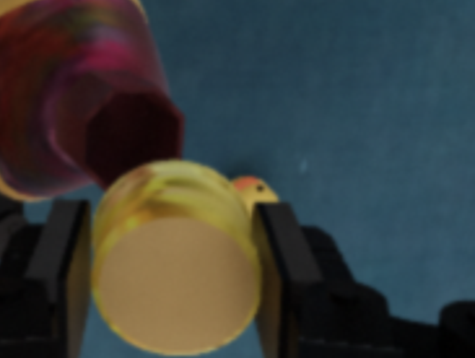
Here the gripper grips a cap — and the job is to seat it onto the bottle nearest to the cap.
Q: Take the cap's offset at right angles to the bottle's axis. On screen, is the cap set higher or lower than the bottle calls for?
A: lower
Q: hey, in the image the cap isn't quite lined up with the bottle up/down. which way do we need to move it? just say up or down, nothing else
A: up
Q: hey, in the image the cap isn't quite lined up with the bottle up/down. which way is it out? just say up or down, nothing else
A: down
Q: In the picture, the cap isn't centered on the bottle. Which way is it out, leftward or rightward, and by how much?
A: Leftward, 1.0 mm
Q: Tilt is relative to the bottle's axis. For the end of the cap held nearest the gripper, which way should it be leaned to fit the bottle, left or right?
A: right
